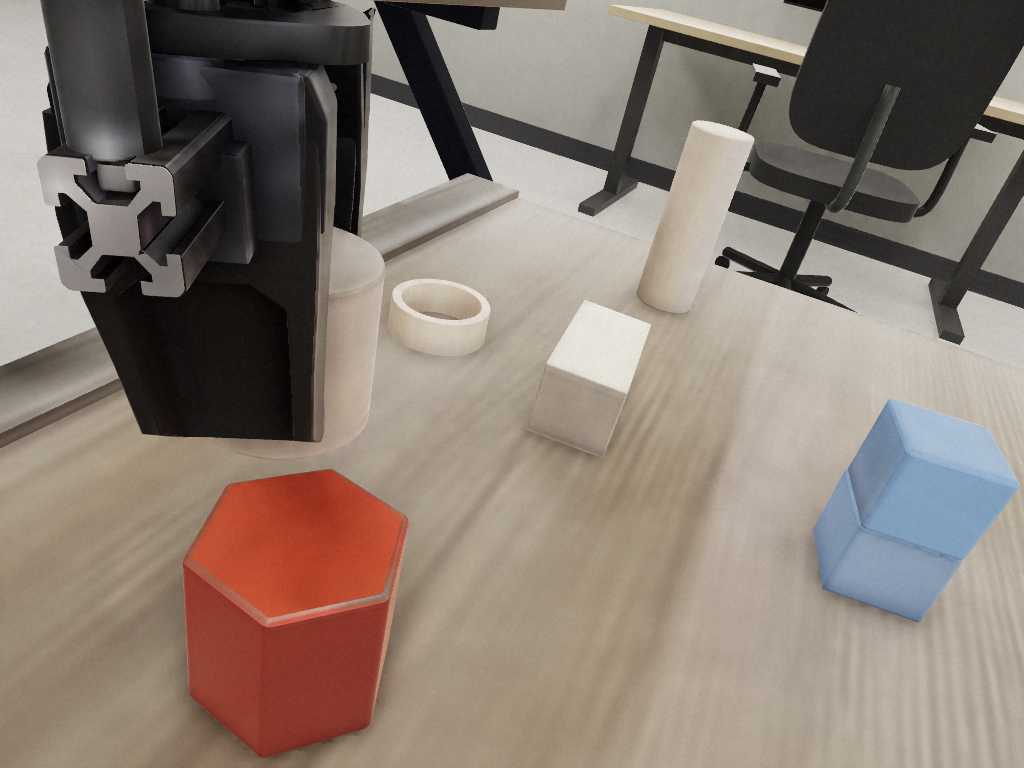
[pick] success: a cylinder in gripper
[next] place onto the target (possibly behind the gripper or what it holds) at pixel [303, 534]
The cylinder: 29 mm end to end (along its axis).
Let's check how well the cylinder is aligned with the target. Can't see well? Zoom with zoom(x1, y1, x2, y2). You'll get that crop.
zoom(0, 120, 570, 690)
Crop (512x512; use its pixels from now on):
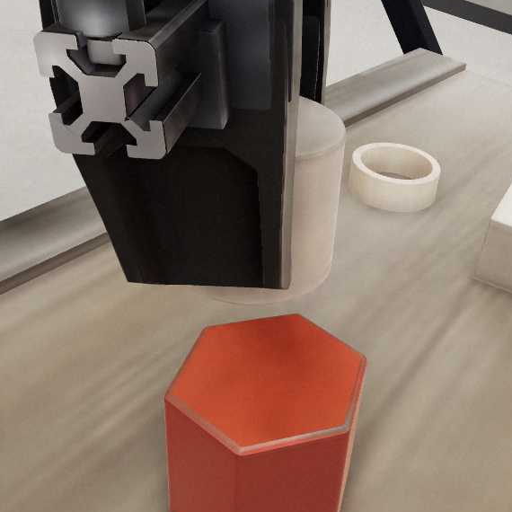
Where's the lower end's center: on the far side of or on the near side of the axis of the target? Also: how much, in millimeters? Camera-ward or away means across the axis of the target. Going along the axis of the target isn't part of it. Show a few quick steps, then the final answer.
Lower end at [255, 260], target at [272, 372]
Gap along the axis ≈ 26.8 mm
Pushed straight on, it lands at [249, 362]
Its miss has a component of 9.7 px to the far side
Scale that way ≈ 3.37 px/mm
Offset = 9.7 / 3.37 = 2.9 mm
Answer: 2.9 mm to the far side
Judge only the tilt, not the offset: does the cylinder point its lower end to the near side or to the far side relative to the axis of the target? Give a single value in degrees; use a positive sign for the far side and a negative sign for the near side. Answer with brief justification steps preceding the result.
If it were straight, the cylinder would be seen about 54° from end-on
It's seen about 55° from end-on
Its top leans 55 - 54 = 1° to the far side, so its lower end points to the near side
Answer: -1
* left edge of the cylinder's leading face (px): [173, 257]
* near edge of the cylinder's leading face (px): [250, 308]
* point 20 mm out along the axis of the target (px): [278, 298]
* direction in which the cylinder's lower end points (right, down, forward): [-0.19, 0.84, 0.51]
